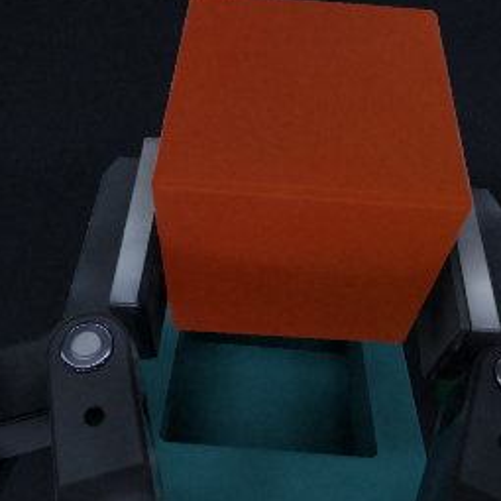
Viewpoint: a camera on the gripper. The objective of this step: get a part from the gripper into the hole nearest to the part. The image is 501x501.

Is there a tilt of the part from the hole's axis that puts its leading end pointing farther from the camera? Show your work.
If it were straight, the part would be seen about 54° from end-on
It's seen about 34° from end-on
Its tail end leans 54 - 34 = 20° closer to the camera, so its leading end points farther from the camera
=> yes
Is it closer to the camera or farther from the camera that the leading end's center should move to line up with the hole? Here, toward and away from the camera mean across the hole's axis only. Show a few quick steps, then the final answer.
Leading end at (291, 240), hole at (271, 363)
Gap along the axis ≈ 38.1 mm
Pushed straight in, it lands at (272, 354)
Its miss has a component of 9.0 px farther from the camera
Scale that way ≈ 2.89 px/mm
Offset = 9.0 / 2.89 = 3.1 mm
=> closer
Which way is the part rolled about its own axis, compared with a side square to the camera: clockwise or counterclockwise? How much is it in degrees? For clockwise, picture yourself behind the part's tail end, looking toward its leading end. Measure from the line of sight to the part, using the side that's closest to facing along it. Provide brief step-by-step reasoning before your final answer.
Across its leading end, its midline runs from (186, 233) to (395, 247)
Square to the camera, that would run from (188, 224) to (395, 256)
So it's rolled about 6° counterclockwise
=> counterclockwise, 6°
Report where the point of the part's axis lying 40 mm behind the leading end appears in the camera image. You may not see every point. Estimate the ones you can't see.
(309, 121)
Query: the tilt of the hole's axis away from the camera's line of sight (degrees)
43°
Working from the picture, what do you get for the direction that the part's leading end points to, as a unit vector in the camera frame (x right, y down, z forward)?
[-0.07, 0.63, 0.77]
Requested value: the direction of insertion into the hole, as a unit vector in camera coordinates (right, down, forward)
[-0.13, 0.85, 0.51]
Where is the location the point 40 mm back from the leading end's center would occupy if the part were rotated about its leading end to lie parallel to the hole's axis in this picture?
(318, 82)
